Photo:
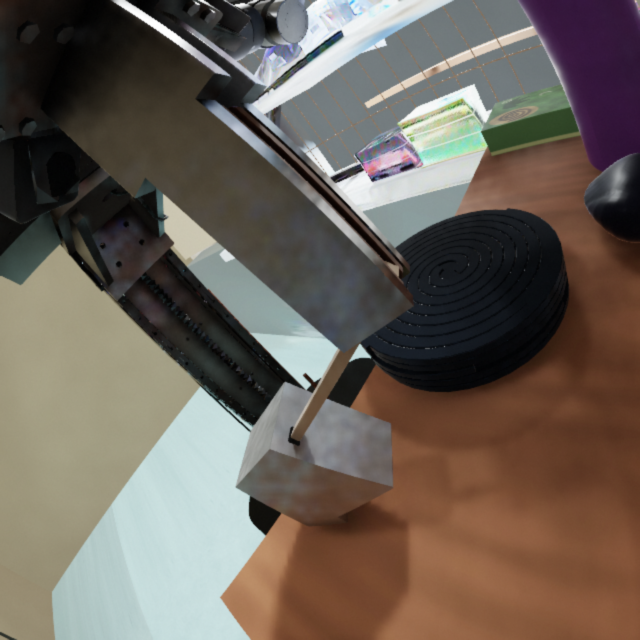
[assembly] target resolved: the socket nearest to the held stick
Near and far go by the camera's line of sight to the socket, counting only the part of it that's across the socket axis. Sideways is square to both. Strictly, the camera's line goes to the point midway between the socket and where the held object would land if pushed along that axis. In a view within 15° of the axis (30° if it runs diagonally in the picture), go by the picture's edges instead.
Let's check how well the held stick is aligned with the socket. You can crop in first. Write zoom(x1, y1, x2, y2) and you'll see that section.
zoom(270, 340, 380, 450)
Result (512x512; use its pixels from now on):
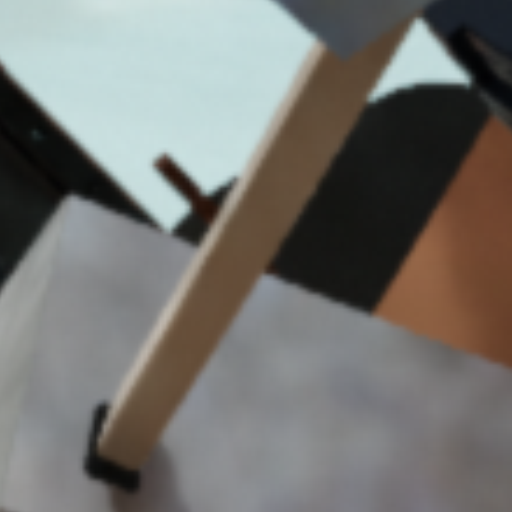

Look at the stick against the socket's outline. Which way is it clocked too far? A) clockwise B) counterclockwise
A

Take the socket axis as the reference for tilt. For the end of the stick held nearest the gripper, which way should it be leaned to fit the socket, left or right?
right

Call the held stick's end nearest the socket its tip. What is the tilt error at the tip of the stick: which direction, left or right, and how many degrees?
Right, 7°

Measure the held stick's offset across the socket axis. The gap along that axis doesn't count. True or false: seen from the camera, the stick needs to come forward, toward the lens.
True

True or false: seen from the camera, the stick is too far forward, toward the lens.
False

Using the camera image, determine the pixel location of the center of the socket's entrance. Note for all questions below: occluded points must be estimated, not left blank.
[117, 446]

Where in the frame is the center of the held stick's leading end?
[127, 432]

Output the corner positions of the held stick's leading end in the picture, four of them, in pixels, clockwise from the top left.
[116, 393], [159, 411], [139, 472], [93, 453]

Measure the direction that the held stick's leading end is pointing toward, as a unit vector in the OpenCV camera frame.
[-0.35, 0.75, 0.57]

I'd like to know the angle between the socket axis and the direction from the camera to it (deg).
36°

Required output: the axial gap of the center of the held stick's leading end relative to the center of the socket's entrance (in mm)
1 mm

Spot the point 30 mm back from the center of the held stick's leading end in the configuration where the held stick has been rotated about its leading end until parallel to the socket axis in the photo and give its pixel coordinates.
[379, 155]

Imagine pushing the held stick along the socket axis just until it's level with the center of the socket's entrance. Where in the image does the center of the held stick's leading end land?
[123, 436]
